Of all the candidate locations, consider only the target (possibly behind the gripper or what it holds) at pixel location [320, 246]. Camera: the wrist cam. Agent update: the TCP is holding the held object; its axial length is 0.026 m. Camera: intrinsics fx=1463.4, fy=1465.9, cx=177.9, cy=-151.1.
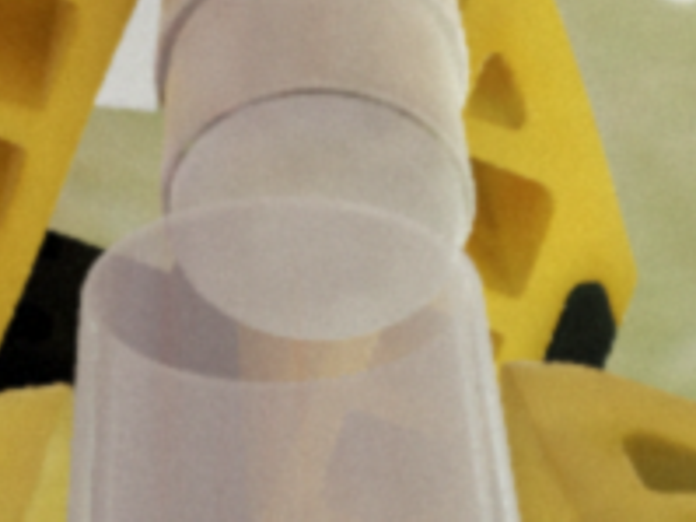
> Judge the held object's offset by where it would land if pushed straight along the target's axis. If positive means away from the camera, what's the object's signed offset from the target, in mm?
-2.6 mm
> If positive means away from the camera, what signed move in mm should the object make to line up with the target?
+2.6 mm
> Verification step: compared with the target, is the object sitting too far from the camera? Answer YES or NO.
NO
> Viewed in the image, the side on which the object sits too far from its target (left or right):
Left
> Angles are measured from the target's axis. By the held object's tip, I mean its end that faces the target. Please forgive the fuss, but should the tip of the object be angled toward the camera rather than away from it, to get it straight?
No
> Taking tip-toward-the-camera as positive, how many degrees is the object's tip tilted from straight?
16.9 degrees
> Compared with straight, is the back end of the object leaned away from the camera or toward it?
Away from the camera
